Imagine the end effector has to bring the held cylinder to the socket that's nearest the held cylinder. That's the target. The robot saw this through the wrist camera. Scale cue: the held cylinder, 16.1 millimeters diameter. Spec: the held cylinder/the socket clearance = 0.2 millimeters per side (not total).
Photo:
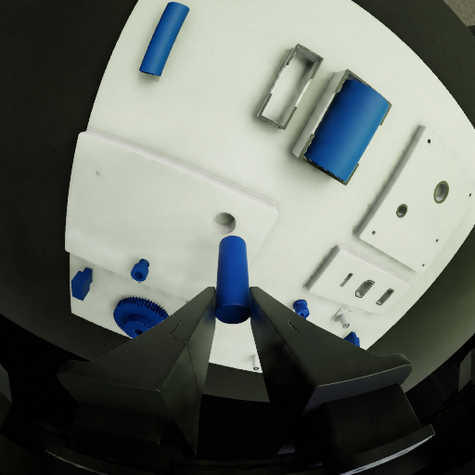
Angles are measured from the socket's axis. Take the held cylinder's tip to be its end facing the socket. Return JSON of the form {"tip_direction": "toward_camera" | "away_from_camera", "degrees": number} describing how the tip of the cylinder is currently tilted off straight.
{"tip_direction": "toward_camera", "degrees": 6}

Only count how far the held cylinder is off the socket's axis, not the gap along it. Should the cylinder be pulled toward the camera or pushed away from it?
pulled

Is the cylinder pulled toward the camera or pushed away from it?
pushed

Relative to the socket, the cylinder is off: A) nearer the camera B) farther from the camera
B

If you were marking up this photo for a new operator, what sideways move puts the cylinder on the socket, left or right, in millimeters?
Left, 6.2 mm
